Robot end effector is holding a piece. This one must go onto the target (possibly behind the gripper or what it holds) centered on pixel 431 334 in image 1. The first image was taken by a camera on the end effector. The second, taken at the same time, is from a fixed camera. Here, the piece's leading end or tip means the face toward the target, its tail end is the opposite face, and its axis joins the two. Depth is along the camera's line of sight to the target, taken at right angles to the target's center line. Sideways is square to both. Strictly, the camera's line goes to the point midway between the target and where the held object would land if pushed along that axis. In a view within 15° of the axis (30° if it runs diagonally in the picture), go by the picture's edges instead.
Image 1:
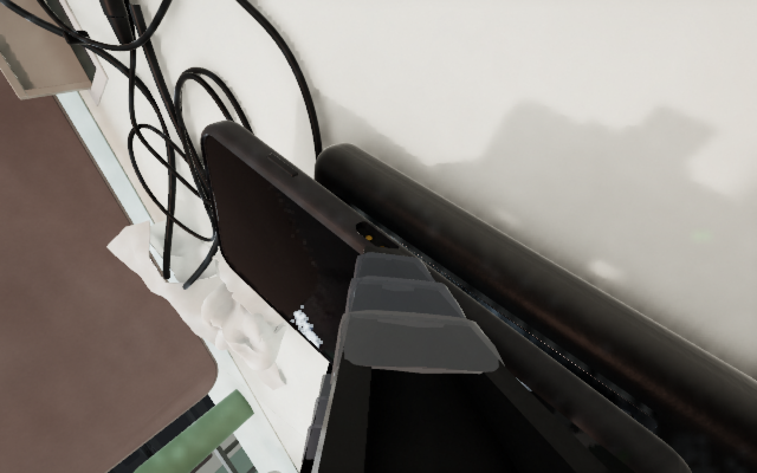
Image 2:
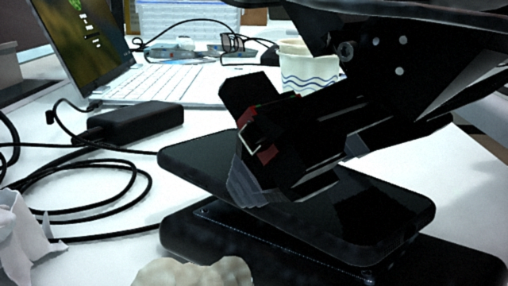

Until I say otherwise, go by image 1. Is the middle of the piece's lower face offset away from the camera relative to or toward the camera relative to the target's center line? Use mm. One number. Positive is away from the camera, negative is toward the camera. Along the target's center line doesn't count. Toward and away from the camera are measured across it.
-3.7
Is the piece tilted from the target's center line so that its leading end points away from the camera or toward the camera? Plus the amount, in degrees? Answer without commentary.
0°
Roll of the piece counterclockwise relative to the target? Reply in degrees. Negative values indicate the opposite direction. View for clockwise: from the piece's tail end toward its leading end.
-6
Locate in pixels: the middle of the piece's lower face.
(377, 314)
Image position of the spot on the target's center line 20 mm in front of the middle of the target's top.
(401, 371)
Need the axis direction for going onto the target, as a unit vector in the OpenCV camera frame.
[0.63, -0.44, 0.63]
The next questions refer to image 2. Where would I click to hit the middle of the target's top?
(301, 222)
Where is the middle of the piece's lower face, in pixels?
(283, 189)
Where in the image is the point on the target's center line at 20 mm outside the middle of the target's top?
(303, 190)
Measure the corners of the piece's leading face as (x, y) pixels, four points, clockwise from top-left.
(151, 165), (235, 139), (438, 218), (364, 275)
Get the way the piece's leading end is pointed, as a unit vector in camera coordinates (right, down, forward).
[-0.05, 0.93, 0.35]
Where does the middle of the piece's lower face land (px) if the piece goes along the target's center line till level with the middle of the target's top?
(282, 209)
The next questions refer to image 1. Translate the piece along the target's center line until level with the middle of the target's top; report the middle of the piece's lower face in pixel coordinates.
(398, 294)
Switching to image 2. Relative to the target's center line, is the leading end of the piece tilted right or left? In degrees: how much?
Left, 2°
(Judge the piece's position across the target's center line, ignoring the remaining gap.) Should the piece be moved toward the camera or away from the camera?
toward the camera
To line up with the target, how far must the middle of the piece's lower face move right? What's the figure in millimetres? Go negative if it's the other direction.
11.8
